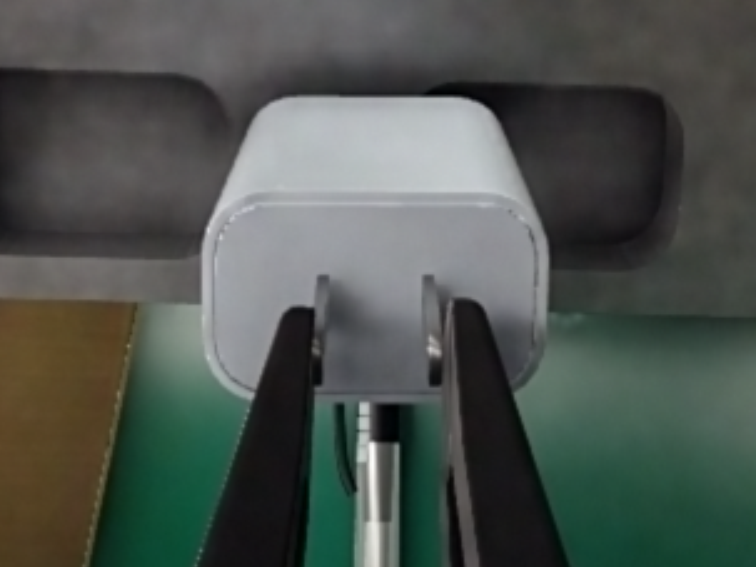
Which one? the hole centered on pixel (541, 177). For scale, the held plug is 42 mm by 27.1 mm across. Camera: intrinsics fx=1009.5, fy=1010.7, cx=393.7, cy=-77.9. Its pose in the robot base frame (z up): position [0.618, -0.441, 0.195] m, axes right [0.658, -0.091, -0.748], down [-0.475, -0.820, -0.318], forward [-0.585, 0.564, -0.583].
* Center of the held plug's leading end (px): [375, 176]
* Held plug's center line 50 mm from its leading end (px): [375, 329]
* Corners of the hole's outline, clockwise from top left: [404, 79], [688, 87], [674, 273], [397, 266]
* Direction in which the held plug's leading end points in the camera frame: [-0.02, -0.10, 1.00]
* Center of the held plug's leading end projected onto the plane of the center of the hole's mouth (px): [375, 164]
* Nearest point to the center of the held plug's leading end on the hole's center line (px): [547, 190]

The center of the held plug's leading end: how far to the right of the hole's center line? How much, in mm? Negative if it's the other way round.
-26.9

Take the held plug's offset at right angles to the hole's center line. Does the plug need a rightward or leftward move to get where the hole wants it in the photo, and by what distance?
Rightward, 26.9 mm

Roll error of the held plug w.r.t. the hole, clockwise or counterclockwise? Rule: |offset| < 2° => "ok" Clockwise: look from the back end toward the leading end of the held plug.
ok

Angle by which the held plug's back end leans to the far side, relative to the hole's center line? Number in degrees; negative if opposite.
-2

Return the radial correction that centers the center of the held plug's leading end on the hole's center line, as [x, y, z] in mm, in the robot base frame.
[16.9, -4.2, -22.2]

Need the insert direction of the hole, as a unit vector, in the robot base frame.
[-0.53, 0.66, -0.53]

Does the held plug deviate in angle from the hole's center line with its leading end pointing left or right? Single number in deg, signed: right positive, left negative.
-1

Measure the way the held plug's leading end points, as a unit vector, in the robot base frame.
[-0.55, 0.64, -0.54]

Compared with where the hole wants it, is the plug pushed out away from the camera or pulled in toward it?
Pulled in

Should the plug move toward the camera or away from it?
away
